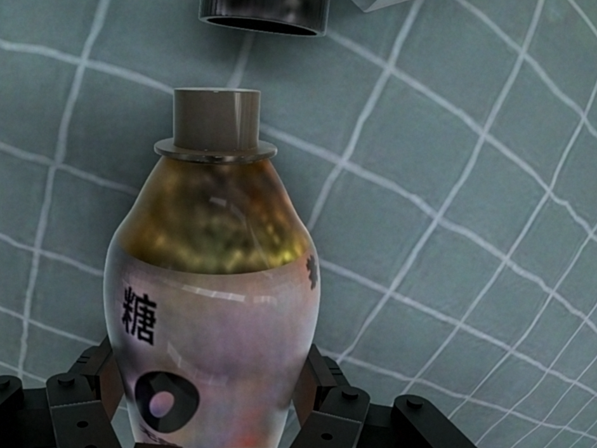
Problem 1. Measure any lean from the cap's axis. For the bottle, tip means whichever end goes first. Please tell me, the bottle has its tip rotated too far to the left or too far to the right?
Too far to the left.
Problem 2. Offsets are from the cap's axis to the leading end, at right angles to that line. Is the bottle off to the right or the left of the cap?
It's off to the left.
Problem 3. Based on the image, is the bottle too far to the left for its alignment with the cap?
Yes
